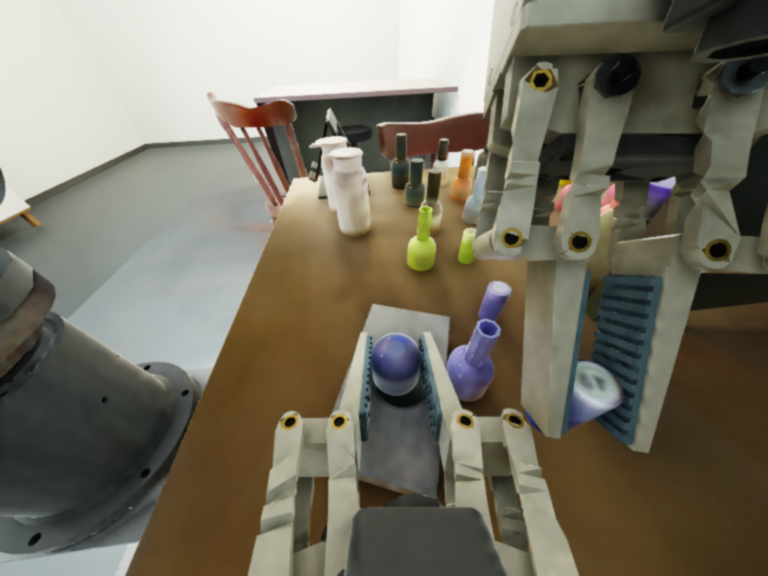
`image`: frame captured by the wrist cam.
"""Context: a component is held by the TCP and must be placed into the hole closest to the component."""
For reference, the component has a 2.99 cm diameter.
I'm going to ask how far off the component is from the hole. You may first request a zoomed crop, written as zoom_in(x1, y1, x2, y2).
zoom_in(330, 300, 450, 420)
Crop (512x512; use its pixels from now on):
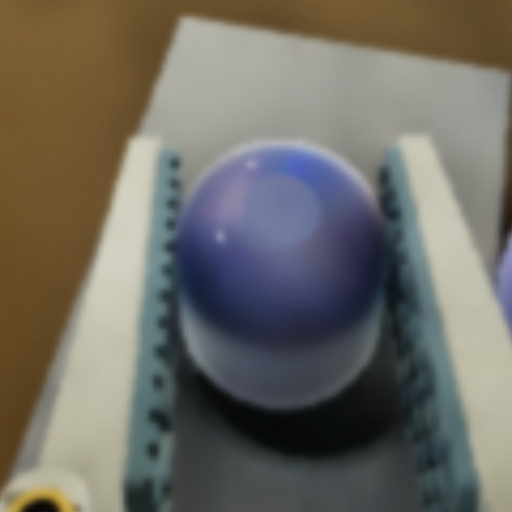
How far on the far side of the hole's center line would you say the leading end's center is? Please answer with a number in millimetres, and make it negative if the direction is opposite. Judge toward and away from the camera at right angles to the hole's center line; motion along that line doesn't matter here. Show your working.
Leading end at (280, 309), hole at (307, 334)
Gap along the axis ≈ 0.9 mm
Pushed straight in, it lands at (280, 312)
Its miss has a component of 19.6 px away from the camera
Scale that way ≈ 6.37 px/mm
Offset = 19.6 / 6.37 = 3.1 mm
So: +3.1
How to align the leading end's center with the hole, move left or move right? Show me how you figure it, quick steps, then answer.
Leading end at (280, 309), hole at (307, 334)
Gap along the axis ≈ 0.9 mm
Pushed straight in, it lands at (280, 312)
Its miss has a component of 28.4 px left
Scale that way ≈ 6.65 px/mm
Offset = 28.4 / 6.65 = 4.3 mm
So: right
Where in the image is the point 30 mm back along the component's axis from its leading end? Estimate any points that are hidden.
(281, 218)
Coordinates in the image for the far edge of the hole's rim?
(310, 227)
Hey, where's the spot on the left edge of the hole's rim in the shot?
(190, 326)
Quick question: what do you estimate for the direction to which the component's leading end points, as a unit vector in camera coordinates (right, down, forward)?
[0.03, 0.66, 0.75]
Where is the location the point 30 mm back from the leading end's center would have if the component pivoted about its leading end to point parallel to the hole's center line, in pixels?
(281, 204)
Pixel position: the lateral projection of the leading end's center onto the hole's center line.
(308, 331)
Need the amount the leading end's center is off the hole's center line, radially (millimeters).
5.3 mm
